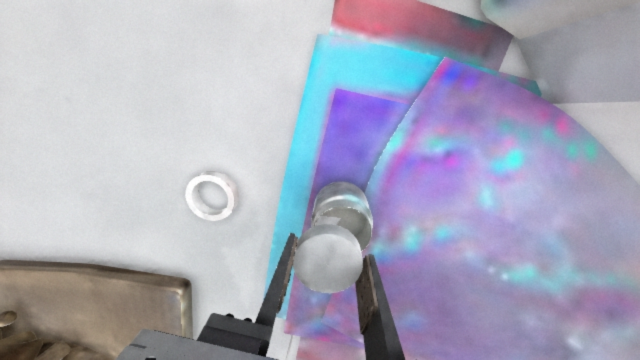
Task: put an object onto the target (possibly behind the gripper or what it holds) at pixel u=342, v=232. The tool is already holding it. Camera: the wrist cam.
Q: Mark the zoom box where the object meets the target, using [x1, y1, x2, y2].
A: [280, 180, 410, 310]
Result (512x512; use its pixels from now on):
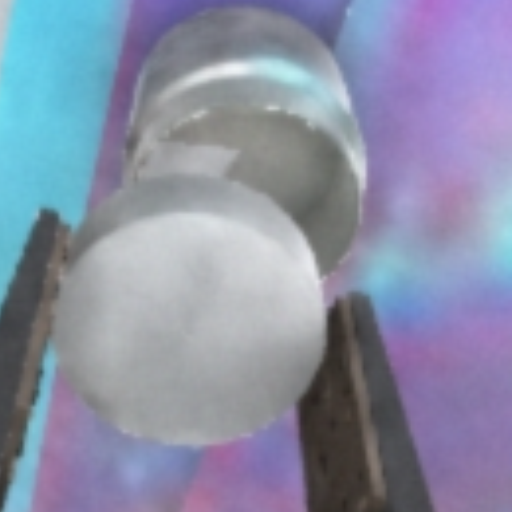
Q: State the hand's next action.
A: Shift the object 11.0 mm to the right and 13.5 mm toward the viewer. Then guide it straight on.
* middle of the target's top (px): (245, 208)
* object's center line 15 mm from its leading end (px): (187, 335)
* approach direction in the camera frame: [0.06, -0.31, 0.95]
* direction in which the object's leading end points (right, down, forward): [0.03, -0.32, 0.95]
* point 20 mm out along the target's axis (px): (248, 266)
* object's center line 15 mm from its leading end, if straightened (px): (185, 334)
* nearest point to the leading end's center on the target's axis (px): (245, 224)
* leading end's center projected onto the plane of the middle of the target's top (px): (188, 268)
